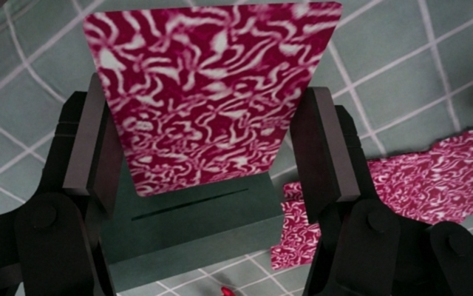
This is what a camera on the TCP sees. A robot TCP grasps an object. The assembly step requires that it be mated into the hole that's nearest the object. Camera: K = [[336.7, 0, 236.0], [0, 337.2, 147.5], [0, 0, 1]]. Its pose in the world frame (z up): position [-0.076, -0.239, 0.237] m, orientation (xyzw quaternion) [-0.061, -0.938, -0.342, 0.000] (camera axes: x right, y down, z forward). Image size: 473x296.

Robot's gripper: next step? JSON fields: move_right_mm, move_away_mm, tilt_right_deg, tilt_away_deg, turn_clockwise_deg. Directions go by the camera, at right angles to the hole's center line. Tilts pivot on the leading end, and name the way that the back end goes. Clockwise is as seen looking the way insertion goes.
{"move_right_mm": -9.4, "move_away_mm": 4.6, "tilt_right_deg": -8, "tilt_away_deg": 7, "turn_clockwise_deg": 0}
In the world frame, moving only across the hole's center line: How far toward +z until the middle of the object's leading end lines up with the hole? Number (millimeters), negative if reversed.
-1.8
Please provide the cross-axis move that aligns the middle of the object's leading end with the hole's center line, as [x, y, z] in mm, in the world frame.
[10.2, -1.0, -1.8]
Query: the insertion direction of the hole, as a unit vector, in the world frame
[0.05, 0.96, -0.26]
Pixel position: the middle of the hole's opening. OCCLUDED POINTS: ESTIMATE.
[190, 203]
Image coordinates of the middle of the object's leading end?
[206, 183]
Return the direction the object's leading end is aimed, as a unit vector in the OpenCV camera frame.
[-0.12, 0.51, 0.85]
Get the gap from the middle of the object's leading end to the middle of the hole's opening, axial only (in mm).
21.4
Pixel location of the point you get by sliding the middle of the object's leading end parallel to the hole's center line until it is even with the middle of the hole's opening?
[212, 205]
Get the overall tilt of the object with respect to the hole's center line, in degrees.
10.3
